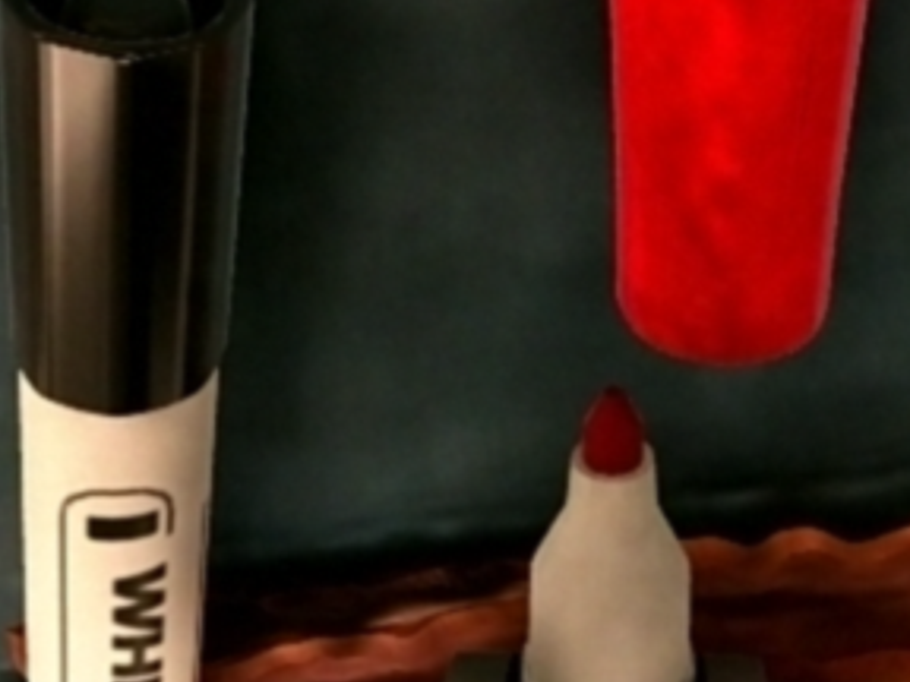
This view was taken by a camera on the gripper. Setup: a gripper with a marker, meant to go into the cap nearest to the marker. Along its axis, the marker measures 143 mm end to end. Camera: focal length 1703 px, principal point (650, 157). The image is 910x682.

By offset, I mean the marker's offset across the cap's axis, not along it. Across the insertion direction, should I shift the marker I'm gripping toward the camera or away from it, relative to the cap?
I should shift it toward the camera.
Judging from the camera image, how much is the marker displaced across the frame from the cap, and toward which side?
8 mm toward the left
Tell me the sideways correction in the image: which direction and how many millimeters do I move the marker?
Right, 8 mm
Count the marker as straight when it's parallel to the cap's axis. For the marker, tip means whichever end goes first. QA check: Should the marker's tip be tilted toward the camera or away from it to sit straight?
The tip should be tilted 7° toward the camera.
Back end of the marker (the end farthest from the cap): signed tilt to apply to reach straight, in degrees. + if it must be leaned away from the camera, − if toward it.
7°
